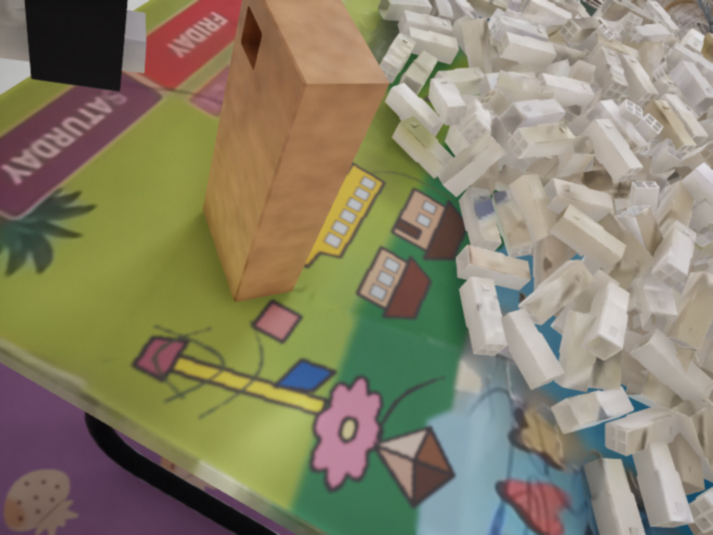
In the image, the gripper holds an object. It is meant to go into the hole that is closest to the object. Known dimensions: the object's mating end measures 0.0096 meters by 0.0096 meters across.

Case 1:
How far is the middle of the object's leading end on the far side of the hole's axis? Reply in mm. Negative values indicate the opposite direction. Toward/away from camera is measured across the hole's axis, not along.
-2.7
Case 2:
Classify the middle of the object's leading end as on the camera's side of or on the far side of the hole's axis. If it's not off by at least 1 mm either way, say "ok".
Camera's side
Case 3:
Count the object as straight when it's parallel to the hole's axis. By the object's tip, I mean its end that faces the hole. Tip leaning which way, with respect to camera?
Toward the camera.
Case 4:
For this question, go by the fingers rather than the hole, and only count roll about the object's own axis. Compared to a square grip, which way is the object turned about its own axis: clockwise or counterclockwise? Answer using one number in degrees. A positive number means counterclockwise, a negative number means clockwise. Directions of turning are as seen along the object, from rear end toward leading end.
-6.9
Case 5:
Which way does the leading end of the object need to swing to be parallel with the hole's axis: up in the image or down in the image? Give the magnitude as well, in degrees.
Up, 6.8°
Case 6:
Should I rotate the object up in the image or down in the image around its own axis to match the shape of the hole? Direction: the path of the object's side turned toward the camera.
Up
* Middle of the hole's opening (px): [251, 38]
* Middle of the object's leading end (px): [144, 43]
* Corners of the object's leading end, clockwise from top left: [145, 11], [146, 43], [144, 74], [143, 43]
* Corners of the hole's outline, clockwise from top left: [248, 4], [262, 33], [253, 71], [240, 42]
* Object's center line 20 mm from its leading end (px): [34, 27]
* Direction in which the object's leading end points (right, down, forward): [0.92, 0.00, 0.39]
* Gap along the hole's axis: 24.2 mm
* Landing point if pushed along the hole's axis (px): [255, 46]
